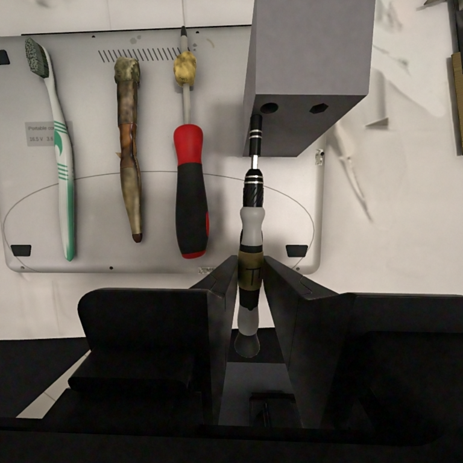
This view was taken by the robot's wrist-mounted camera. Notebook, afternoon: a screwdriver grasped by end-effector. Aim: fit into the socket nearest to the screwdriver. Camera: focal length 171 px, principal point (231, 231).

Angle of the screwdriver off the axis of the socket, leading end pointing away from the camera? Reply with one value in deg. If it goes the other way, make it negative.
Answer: -4
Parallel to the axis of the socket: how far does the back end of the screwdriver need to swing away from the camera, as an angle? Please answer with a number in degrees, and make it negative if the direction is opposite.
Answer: -4
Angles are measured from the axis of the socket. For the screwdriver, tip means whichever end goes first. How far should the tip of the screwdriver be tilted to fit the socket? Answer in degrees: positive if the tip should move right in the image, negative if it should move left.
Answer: -2°
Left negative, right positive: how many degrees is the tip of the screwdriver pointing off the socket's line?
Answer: 2°
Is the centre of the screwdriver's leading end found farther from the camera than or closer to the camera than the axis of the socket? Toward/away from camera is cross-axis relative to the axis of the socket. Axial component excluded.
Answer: Farther
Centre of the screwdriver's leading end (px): (256, 117)
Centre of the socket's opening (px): (269, 108)
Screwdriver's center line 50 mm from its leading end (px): (252, 212)
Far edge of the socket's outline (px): (268, 113)
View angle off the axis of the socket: 60 degrees
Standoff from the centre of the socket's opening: 1.6 mm
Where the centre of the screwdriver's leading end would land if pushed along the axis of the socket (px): (256, 113)
